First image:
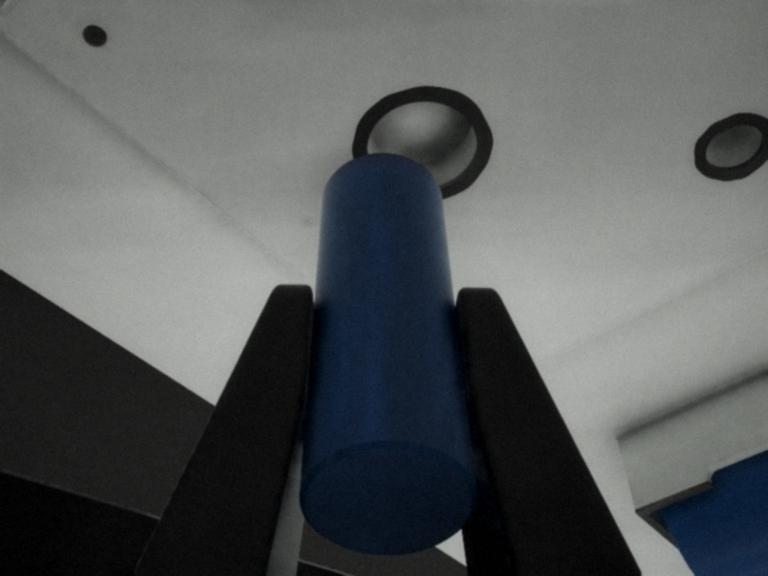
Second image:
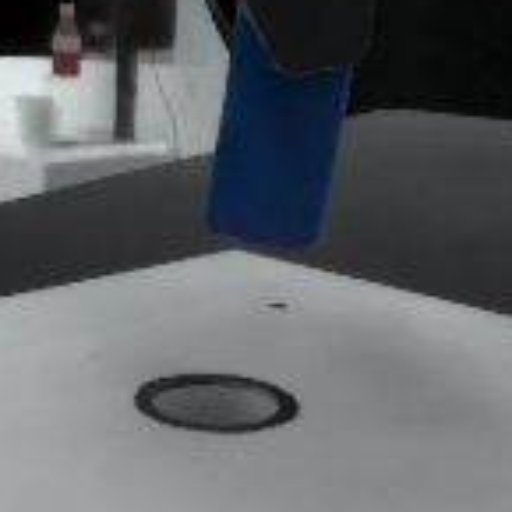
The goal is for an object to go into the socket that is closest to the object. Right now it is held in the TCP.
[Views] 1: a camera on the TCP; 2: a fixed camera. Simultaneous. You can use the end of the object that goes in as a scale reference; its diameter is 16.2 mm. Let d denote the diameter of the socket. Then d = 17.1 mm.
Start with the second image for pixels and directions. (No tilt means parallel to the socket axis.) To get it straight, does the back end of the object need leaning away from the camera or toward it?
Toward the camera

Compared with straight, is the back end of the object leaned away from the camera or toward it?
Away from the camera

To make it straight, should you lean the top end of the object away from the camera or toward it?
toward

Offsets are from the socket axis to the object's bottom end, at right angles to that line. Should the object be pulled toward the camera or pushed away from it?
pulled

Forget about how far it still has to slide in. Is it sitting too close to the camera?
No

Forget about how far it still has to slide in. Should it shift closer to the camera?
Yes

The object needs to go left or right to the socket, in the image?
Left

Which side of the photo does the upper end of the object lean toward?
The right.

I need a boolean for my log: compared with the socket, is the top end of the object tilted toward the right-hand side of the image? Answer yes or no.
yes

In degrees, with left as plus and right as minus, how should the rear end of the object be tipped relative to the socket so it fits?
+6°
